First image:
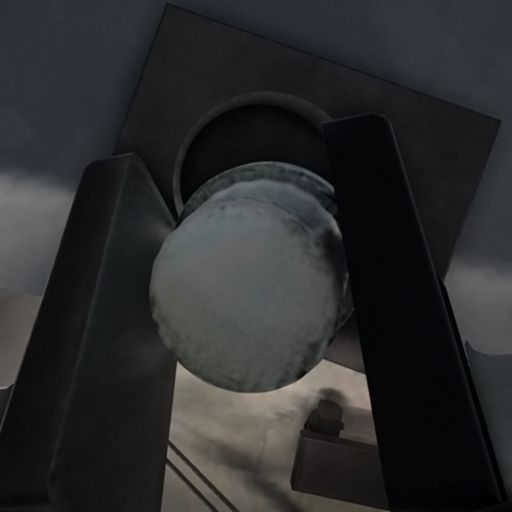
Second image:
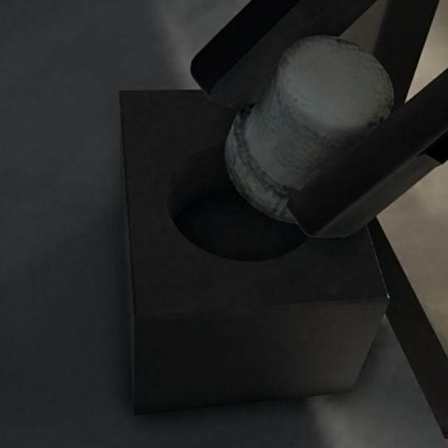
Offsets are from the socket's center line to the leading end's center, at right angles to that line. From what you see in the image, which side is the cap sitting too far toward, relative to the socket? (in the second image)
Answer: The right
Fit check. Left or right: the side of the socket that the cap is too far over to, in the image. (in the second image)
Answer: Right
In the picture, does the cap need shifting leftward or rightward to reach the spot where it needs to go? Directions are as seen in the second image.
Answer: It needs shifting leftward.
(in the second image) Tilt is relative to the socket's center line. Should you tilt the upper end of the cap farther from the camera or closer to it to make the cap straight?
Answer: farther
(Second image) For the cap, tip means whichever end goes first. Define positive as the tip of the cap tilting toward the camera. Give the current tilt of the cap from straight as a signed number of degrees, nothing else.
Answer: -6.8
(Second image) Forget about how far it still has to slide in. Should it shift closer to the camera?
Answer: Yes
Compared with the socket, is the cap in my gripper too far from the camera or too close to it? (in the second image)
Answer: It's too far from the camera.
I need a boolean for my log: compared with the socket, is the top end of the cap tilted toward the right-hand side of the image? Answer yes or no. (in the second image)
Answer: yes
